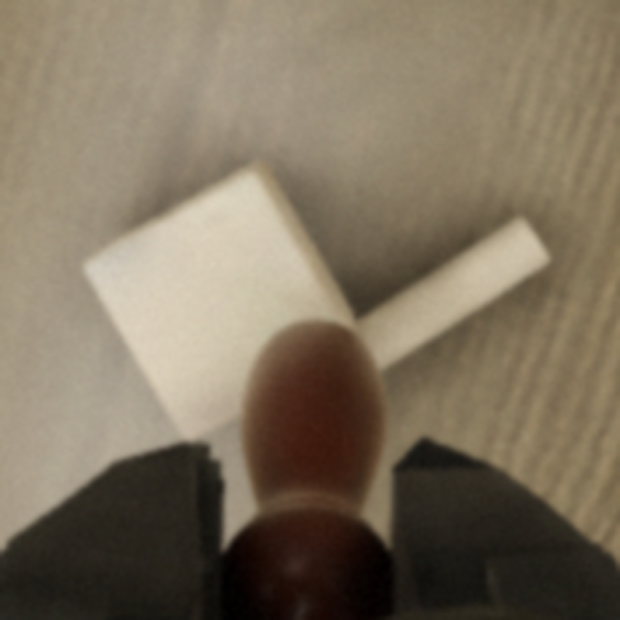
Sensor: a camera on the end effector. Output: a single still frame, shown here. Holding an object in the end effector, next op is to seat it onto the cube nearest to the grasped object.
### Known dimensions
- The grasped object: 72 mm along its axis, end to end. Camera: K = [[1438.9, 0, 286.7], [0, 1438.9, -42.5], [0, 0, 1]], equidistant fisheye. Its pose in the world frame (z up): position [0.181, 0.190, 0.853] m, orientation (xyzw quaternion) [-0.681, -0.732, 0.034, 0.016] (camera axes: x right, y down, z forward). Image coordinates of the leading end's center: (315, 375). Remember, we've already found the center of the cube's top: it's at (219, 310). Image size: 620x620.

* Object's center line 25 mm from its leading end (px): (312, 444)
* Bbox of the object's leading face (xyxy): [253, 317, 377, 432]
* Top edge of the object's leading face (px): (315, 316)
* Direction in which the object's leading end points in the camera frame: [0.03, -0.06, 1.00]
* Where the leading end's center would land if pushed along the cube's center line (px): (315, 370)
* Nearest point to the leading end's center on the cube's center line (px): (217, 314)

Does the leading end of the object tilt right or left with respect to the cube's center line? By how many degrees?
1° right

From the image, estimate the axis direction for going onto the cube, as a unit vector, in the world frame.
[0.00, 0.00, -1.00]

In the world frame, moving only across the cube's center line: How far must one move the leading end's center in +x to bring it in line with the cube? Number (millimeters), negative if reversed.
-7.6

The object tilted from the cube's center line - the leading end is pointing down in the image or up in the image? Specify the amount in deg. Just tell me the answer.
8° up

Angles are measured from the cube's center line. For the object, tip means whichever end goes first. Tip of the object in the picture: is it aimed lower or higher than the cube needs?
higher

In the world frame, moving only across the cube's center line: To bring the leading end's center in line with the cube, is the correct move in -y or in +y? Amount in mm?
14.2 mm -y

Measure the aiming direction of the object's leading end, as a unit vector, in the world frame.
[-0.13, 0.00, -0.99]

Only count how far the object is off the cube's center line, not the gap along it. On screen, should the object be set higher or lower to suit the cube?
higher
